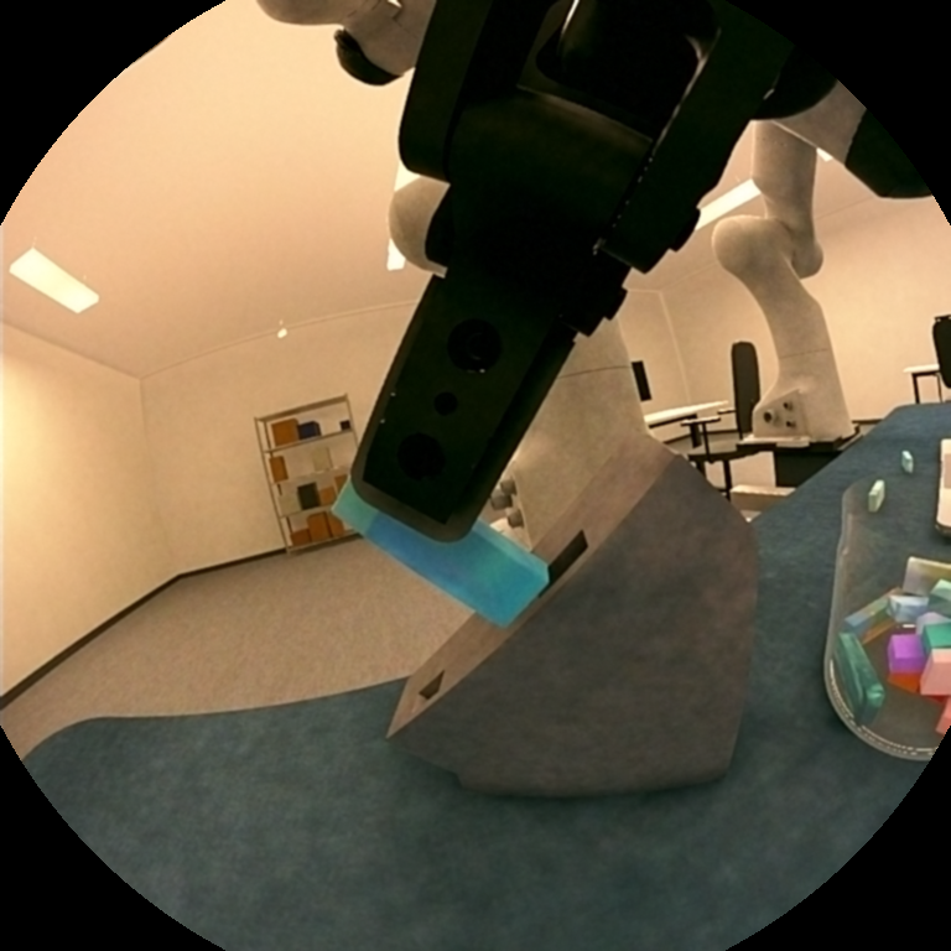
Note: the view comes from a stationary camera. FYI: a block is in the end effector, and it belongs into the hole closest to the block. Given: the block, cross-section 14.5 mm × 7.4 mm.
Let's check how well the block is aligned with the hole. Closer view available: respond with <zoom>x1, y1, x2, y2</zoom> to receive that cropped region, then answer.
<zoom>390, 490, 680, 780</zoom>
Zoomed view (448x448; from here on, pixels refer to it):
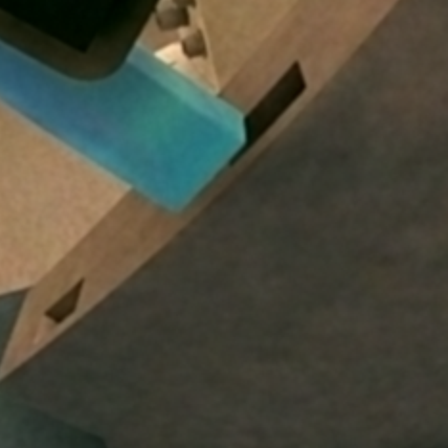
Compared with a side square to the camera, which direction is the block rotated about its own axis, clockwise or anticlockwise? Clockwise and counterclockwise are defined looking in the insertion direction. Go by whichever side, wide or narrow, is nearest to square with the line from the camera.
clockwise
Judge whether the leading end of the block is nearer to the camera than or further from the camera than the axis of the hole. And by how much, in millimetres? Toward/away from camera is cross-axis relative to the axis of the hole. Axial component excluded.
4.6 mm nearer
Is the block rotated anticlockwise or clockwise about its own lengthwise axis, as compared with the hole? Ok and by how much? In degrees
1.3° anticlockwise
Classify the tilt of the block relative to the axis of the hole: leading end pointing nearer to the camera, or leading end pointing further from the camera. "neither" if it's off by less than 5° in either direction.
neither
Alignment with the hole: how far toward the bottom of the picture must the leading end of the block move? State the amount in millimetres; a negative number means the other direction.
-9.9
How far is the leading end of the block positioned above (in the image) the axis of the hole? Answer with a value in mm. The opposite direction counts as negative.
-9.9
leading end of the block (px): (210, 164)
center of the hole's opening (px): (264, 113)
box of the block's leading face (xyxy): [176, 113, 247, 215]
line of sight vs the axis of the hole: 67.7°
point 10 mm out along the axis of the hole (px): (209, 75)
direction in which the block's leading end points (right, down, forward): [0.82, 0.57, 0.05]
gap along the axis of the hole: 4.2 mm
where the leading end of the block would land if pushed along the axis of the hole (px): (235, 180)
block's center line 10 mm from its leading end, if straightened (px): (149, 125)
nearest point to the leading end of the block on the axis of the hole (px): (242, 98)
